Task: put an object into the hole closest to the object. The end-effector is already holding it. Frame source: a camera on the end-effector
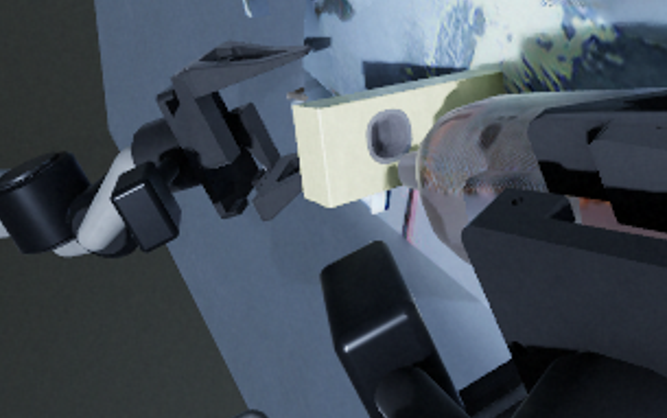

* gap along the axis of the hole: 11 mm
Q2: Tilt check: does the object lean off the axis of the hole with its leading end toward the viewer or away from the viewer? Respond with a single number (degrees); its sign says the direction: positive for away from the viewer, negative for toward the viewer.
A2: -4.4
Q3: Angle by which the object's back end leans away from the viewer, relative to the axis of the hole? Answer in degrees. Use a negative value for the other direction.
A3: 4.4
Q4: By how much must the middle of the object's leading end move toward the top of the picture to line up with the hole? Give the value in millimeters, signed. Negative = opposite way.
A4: 13
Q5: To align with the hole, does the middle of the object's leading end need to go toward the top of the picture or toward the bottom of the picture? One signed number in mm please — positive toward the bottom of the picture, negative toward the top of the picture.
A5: -13
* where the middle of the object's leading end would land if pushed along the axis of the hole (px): [398, 166]
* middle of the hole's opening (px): [389, 136]
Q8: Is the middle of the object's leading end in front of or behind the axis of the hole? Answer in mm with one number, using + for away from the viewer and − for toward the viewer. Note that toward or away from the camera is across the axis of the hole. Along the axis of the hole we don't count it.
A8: 9
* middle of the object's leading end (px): [411, 169]
